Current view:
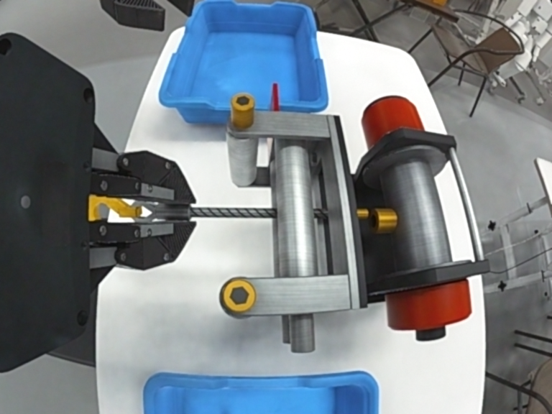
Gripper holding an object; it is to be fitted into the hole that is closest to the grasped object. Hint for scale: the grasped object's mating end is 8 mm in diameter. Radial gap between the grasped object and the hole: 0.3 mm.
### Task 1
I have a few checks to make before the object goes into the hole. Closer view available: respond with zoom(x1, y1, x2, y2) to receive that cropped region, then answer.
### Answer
zoom(330, 170, 430, 270)
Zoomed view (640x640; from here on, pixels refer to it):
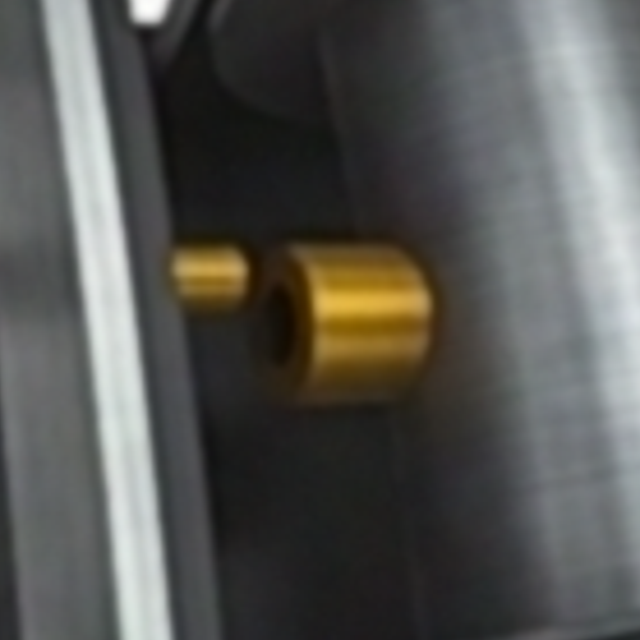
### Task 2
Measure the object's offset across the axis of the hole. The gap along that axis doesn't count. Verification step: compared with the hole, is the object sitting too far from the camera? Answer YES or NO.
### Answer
YES
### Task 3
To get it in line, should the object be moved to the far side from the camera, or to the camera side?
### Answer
To the camera side, 4.3 mm.
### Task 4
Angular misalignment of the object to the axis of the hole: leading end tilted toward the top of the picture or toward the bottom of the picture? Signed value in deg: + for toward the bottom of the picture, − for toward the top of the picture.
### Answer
0
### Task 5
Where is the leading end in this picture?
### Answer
(236, 278)
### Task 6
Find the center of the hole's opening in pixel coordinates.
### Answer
(280, 325)
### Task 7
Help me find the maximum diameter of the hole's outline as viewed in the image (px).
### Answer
74
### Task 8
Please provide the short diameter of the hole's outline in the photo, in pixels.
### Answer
32
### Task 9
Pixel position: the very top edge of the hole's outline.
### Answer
(280, 288)
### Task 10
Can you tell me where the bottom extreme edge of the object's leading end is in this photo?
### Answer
(236, 310)
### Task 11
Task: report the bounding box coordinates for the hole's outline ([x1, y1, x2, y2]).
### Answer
[264, 288, 296, 362]
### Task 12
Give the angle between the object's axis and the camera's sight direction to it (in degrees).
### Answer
65
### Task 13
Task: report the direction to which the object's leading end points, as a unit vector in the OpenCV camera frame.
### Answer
[0.99, 0.01, 0.10]
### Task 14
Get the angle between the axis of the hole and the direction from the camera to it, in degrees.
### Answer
63
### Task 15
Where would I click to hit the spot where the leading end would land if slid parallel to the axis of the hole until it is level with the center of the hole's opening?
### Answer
(265, 278)
